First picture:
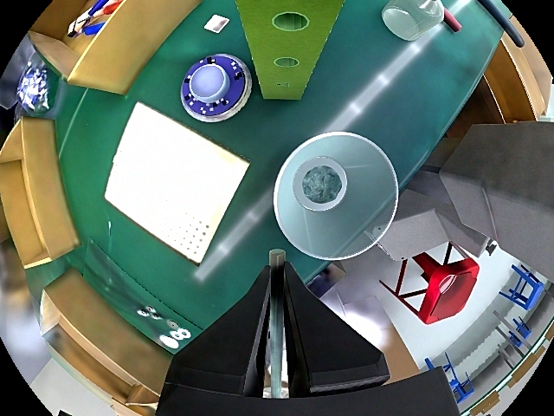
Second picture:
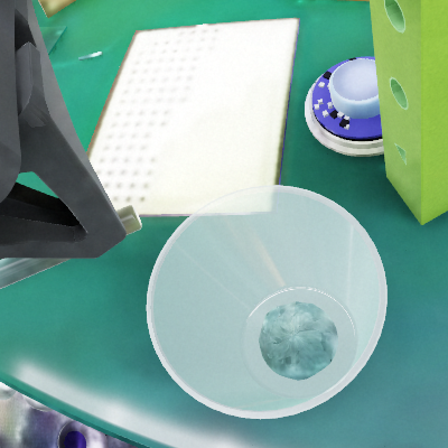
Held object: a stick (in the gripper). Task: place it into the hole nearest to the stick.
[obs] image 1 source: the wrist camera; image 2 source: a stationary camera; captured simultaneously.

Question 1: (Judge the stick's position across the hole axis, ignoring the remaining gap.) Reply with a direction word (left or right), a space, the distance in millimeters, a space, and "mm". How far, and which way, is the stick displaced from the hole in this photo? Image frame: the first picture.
left 2.3 mm

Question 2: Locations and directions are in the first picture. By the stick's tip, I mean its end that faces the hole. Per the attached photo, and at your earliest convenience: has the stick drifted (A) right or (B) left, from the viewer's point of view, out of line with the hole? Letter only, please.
B

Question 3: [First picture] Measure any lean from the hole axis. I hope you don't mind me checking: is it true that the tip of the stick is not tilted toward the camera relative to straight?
Yes

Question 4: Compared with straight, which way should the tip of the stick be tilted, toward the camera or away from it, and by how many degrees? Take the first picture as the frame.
Toward the camera, 7.0°

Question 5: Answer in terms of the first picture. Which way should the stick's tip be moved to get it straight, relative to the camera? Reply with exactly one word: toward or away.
toward
